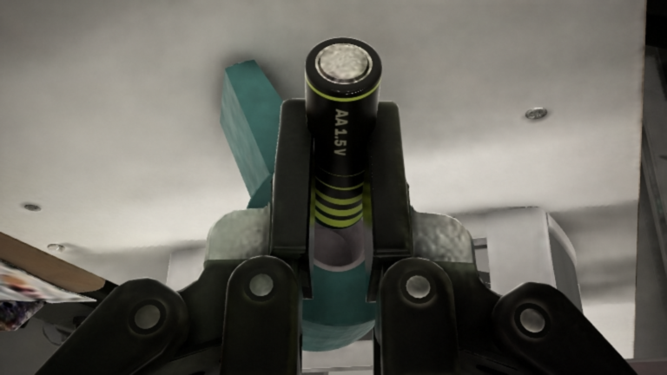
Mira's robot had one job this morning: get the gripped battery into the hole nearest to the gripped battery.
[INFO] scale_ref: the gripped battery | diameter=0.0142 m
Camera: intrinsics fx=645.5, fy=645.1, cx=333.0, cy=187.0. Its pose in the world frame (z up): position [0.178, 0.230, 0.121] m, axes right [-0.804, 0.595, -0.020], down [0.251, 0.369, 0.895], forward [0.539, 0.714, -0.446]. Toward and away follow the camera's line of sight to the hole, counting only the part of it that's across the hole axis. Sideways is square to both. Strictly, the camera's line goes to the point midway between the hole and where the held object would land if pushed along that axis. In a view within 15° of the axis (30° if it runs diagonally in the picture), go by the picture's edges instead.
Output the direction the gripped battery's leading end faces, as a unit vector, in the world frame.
[0.61, 0.79, 0.12]
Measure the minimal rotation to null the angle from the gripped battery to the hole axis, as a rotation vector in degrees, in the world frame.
[-5, 5, -11]
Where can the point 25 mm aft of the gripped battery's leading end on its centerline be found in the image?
(339, 147)
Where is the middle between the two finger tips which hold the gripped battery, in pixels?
(339, 127)
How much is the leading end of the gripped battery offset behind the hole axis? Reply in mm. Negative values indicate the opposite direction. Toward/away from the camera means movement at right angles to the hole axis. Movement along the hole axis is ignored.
-1.4
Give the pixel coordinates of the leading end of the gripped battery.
(336, 208)
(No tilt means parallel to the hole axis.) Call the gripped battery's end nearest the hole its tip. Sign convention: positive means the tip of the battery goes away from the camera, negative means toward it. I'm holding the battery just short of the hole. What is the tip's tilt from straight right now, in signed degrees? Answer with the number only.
-2.1
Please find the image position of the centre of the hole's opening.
(334, 234)
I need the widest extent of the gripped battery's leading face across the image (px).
54
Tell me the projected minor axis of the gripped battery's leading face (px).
46
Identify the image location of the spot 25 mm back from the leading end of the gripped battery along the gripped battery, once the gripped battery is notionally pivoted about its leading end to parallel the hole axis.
(360, 161)
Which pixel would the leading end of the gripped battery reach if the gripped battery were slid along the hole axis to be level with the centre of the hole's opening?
(323, 233)
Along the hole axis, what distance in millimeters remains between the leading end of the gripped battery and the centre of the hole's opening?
16.8 mm
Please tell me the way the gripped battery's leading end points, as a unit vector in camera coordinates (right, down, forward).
[-0.02, 0.55, 0.83]
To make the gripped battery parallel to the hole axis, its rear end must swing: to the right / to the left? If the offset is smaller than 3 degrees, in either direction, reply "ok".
Right
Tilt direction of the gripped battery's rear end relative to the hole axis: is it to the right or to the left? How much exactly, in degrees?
12.6 degrees left
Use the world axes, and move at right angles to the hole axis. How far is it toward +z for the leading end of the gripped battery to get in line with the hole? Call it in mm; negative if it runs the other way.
-0.1
